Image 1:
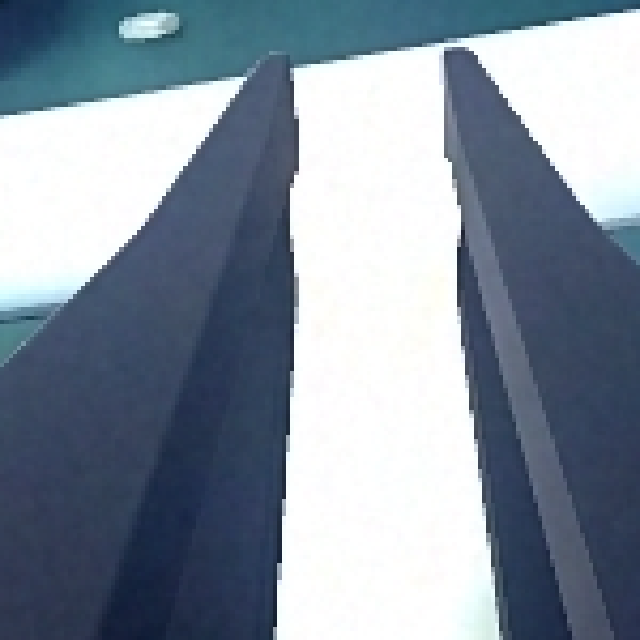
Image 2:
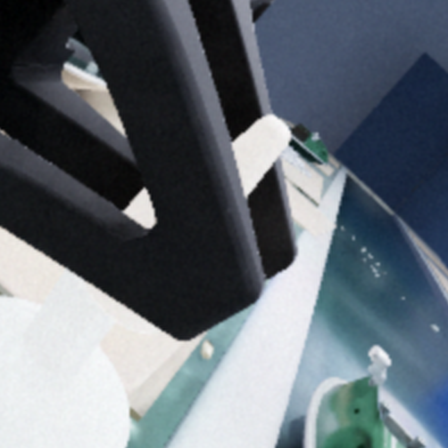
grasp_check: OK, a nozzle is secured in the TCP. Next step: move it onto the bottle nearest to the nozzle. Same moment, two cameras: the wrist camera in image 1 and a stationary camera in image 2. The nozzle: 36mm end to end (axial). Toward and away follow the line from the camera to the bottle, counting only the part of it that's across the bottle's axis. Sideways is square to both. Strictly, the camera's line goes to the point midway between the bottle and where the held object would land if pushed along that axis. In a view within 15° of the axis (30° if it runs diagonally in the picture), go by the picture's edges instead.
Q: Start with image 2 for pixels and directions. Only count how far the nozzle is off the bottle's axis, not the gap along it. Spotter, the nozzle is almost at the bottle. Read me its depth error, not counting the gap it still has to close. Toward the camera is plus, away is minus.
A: +6 mm

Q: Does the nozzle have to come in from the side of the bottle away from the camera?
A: No

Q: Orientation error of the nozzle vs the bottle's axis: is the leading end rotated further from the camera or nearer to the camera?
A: Further

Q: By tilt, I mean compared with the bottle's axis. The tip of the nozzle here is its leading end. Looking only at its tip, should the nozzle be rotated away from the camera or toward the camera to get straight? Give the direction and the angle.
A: Toward the camera, 8°
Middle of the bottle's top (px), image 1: [344, 363]
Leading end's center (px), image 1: [379, 289]
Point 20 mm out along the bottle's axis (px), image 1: [303, 293]
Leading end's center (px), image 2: [126, 290]
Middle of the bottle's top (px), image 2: [101, 281]
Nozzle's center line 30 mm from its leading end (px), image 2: [254, 157]
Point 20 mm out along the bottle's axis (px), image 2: [169, 190]
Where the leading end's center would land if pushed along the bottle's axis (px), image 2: [112, 308]
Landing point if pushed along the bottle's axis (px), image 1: [385, 303]
